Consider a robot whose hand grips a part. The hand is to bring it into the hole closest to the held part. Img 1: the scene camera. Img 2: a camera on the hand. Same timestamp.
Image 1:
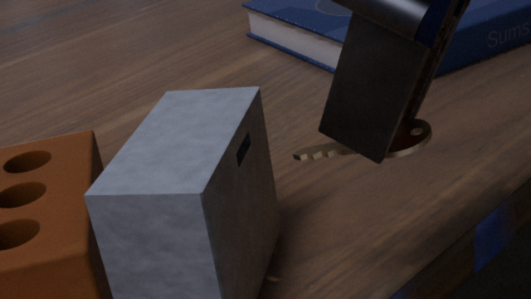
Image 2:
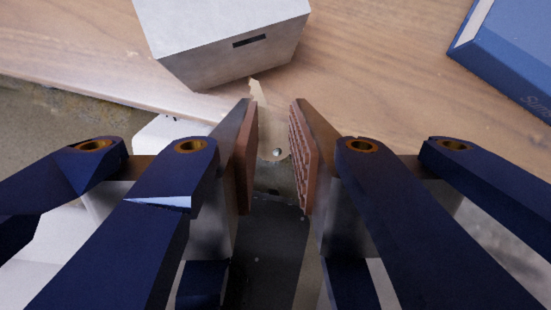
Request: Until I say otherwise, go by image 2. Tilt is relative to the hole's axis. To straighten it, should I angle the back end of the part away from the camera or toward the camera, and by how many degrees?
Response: Away from the camera, 9.6 degrees

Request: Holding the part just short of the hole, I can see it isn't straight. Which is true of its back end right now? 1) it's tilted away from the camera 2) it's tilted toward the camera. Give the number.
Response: 2

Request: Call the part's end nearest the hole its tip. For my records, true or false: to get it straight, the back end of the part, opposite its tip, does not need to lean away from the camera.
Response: False

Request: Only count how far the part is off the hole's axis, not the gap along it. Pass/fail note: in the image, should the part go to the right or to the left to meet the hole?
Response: To the right

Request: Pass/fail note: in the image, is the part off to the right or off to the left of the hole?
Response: Off to the left

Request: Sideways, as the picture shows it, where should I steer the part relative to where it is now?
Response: Further right
